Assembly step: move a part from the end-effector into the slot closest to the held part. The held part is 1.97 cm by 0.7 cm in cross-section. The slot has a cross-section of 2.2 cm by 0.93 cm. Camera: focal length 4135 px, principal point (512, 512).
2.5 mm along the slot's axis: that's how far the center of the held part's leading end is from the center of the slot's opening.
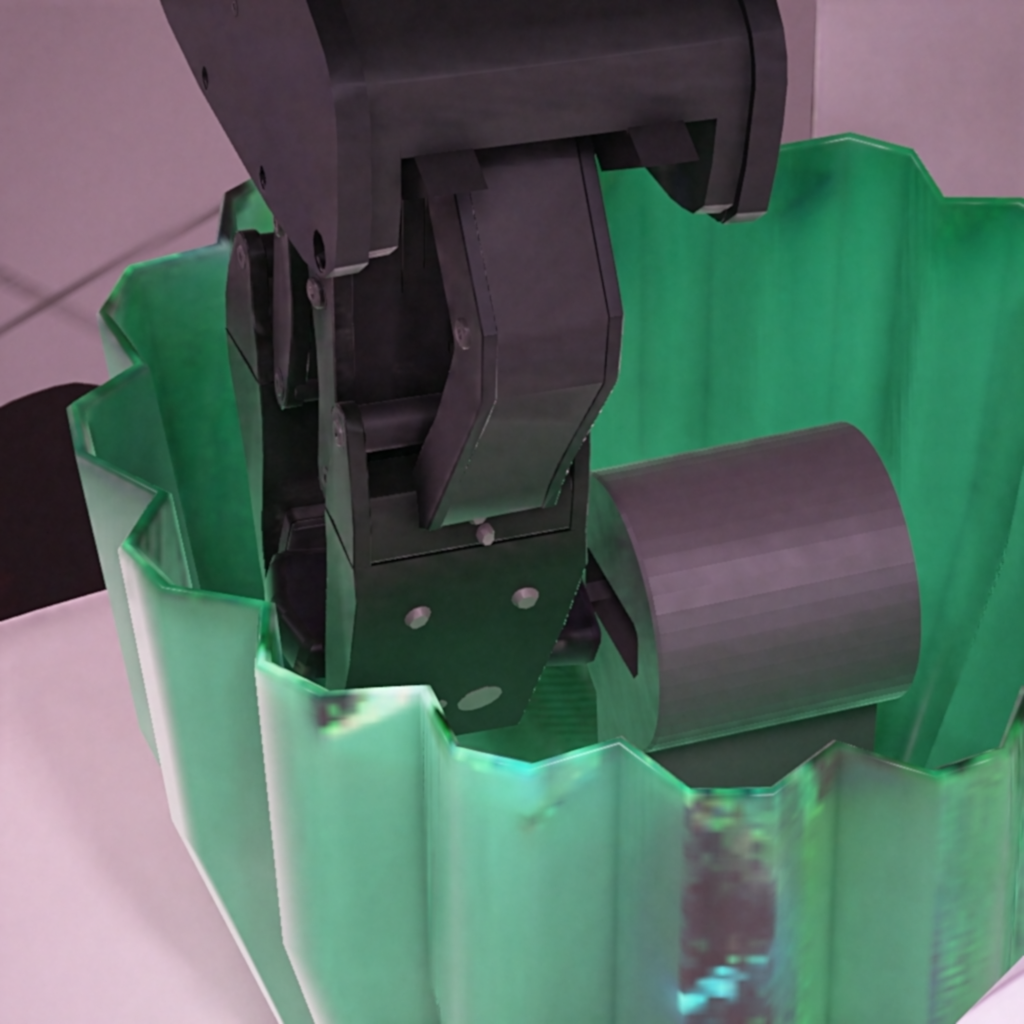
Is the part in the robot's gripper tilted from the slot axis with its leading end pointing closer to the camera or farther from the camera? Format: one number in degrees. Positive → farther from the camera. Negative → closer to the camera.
7
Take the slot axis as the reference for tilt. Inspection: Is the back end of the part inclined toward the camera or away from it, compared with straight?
The back end is inclined 7° toward the camera.
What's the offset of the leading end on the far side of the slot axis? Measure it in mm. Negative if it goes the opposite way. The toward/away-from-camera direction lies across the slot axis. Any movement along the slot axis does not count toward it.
3.8
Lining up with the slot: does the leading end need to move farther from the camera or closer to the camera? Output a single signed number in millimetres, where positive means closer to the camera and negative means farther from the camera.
3.8
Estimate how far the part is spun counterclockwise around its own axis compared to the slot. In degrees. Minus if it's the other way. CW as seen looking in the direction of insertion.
-13
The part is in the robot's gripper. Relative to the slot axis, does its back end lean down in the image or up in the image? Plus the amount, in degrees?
Up, 8 degrees
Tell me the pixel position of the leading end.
(583, 600)
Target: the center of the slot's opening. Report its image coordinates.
(611, 612)
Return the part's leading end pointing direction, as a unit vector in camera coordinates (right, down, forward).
[0.93, -0.04, 0.36]
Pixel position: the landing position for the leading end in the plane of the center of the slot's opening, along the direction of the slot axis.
(600, 596)
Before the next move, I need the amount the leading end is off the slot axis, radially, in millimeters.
4.5 mm
